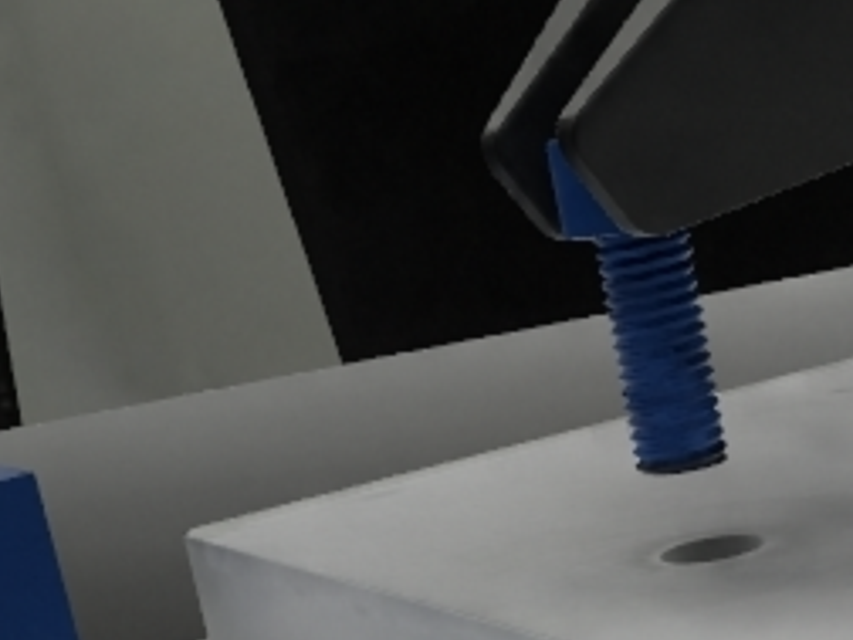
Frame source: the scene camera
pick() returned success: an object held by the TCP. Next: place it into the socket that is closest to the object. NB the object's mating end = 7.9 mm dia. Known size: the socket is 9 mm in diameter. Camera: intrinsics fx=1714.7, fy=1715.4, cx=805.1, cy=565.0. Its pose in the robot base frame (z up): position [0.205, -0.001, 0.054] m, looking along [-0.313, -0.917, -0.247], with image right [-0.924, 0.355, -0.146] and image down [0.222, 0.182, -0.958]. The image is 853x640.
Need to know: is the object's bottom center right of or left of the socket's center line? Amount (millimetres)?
left, 1.3 mm

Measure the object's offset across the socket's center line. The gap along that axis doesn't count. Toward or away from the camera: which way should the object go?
Away from the camera

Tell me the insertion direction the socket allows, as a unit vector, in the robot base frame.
[0.00, 0.00, -1.00]

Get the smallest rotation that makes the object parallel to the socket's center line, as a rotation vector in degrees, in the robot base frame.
[0, -1, 0]

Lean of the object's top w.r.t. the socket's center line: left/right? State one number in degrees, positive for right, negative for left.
-0.7

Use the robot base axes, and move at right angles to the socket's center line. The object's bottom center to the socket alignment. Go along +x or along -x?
-x

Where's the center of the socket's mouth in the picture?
x=712, y=548

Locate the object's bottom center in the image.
x=682, y=465

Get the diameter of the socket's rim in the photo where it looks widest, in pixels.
103 px

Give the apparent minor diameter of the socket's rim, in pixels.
24 px

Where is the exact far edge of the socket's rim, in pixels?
x=710, y=536

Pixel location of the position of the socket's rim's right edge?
x=763, y=539

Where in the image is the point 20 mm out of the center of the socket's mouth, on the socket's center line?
x=674, y=319

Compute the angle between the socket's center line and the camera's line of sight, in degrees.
76.8°

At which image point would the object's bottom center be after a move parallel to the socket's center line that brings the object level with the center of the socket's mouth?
x=698, y=557
